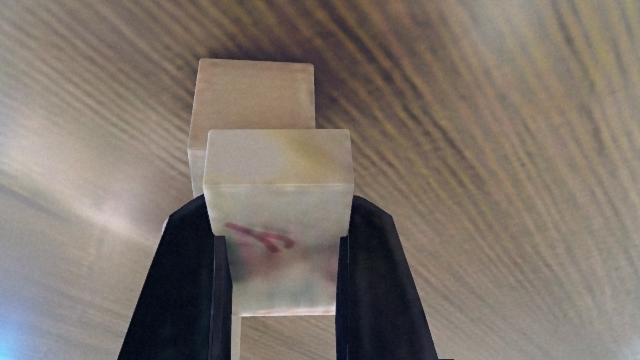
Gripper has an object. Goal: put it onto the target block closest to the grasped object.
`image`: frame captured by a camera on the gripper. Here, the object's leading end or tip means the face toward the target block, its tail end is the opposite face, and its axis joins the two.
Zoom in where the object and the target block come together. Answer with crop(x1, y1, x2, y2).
crop(90, 0, 440, 350)
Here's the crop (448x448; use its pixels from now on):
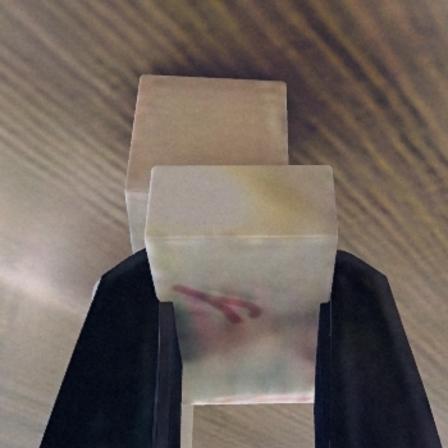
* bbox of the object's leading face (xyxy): [151, 162, 332, 342]
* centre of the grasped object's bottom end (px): (246, 267)
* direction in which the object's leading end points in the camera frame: [-0.04, -0.80, 0.60]

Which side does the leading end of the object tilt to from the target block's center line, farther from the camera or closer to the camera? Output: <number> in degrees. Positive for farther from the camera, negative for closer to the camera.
1
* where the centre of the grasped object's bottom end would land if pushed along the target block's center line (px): (246, 257)
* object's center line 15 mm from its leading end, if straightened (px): (245, 337)
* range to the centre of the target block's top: 13.8 cm

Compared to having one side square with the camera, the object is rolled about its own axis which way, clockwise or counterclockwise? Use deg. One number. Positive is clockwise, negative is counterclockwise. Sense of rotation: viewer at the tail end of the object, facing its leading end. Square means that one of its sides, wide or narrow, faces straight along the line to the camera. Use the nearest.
-1

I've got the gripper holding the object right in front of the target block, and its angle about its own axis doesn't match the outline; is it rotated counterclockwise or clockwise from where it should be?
It's rotated 4° counterclockwise from where it should be.

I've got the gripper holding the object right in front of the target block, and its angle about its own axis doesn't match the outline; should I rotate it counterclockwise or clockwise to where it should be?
Rotate it 4° clockwise.

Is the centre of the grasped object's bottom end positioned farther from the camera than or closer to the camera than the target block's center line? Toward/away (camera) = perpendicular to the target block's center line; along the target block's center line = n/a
farther

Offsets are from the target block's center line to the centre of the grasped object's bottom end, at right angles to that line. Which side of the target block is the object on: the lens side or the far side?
the far side
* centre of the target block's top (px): (207, 241)
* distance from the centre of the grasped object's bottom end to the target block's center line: 9 mm
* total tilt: 1°
